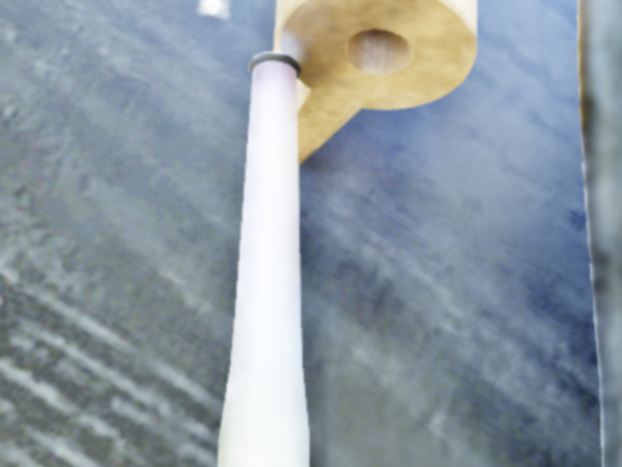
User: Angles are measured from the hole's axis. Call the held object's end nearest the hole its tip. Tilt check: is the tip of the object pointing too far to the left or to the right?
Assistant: left
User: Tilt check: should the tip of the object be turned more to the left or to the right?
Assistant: right
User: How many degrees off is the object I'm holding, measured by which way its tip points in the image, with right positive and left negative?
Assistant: -2°
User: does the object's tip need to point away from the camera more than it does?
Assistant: yes
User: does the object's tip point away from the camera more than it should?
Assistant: no
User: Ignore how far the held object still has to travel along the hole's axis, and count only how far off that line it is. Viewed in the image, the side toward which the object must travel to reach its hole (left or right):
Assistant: Right
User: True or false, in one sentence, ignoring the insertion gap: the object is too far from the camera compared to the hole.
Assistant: True, it is too far from the camera.
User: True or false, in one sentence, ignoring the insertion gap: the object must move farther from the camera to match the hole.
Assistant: False, it must not move farther from the camera.
